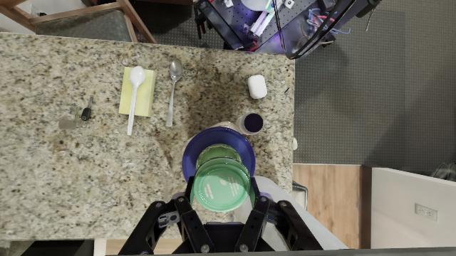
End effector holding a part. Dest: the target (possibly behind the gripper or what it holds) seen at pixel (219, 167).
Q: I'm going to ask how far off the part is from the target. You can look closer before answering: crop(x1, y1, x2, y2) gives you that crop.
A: crop(180, 130, 290, 240)
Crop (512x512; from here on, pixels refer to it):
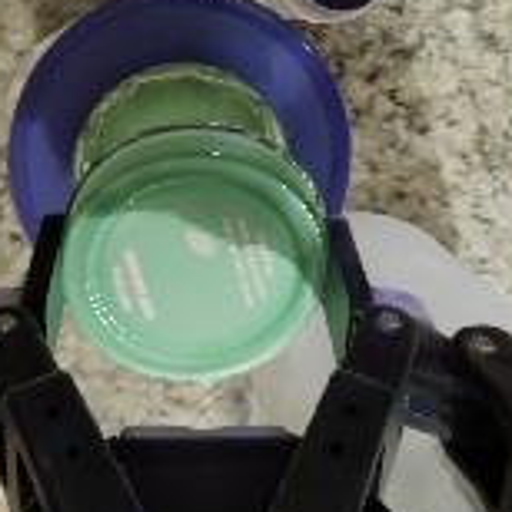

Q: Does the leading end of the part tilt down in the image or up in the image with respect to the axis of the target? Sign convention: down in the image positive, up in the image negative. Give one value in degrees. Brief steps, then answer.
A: Leading end at (195, 239)
10 mm back along its center line: (195, 262)
If it were straight, that would be at (196, 251)
The difference has a component of 11.7 px down in the image
At about 3.85 px/mm, that's 11.7 / 3.85 = 3.0 mm
Its rear end leans asin(3.0 / 10) = 17° that way, so its leading end points up in the image
So: -17

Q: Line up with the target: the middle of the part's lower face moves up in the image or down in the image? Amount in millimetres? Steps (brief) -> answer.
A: Leading end at (195, 239), target at (182, 174)
Gap along the axis ≈ 25.8 mm
Pushed straight on, it lands at (191, 213)
Its miss has a component of 39.1 px down in the image
Scale that way ≈ 3.24 px/mm
Offset = 39.1 / 3.24 = 12.1 mm
So: Up, 12.1 mm
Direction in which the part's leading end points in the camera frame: [-0.05, -0.28, 0.96]
